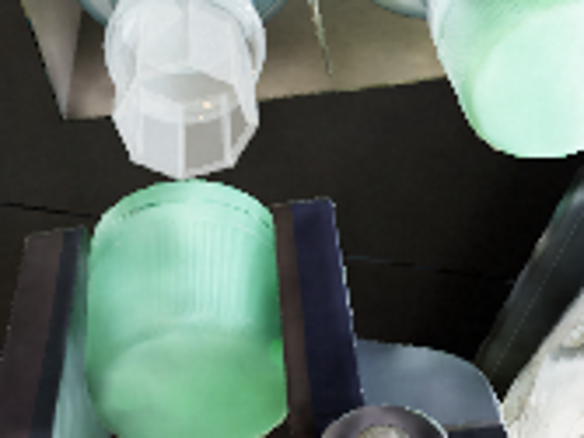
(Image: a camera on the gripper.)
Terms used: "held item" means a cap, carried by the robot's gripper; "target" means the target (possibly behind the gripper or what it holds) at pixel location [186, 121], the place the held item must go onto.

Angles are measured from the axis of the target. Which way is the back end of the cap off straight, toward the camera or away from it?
Away from the camera, by 6°.

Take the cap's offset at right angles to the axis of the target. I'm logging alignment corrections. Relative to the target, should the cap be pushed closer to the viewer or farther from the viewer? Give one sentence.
It should be pushed closer to the viewer.

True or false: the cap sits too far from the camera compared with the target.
True
